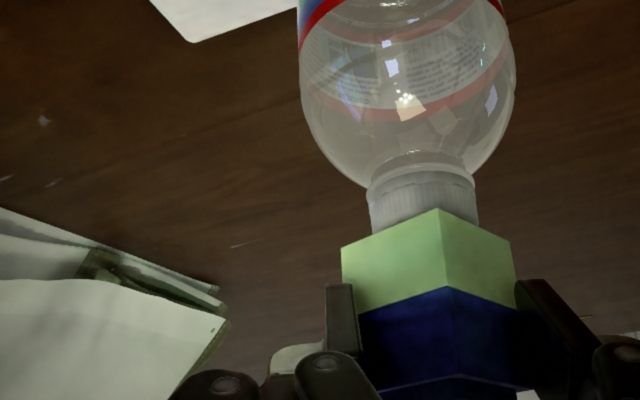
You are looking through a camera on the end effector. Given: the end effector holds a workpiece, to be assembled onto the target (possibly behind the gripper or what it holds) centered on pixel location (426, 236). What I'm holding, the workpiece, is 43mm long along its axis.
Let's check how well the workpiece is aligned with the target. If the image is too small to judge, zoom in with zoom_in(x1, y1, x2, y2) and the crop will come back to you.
zoom_in(190, 60, 530, 400)
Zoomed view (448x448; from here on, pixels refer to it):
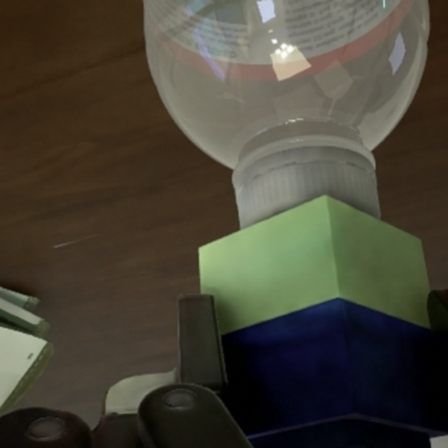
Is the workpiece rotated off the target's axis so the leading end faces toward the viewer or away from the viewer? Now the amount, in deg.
Toward, 1°
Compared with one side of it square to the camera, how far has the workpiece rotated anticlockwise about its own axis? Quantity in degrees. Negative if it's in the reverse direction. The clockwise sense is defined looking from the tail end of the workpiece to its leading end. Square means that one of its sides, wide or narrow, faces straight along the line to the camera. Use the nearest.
35
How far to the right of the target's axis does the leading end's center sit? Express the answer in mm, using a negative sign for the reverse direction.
-0.6
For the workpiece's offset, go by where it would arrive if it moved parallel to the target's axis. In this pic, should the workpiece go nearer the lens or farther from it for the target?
Nearer
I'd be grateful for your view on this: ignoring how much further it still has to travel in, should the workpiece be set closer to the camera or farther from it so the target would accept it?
closer
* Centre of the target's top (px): [311, 232]
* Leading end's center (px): [309, 242]
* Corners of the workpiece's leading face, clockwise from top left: [197, 247], [325, 193], [421, 238], [296, 282]
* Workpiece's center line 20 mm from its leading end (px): [320, 339]
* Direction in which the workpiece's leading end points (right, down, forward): [-0.04, -0.89, 0.45]
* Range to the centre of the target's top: 17.5 cm
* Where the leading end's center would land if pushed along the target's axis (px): [308, 237]
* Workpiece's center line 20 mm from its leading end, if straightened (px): [322, 339]
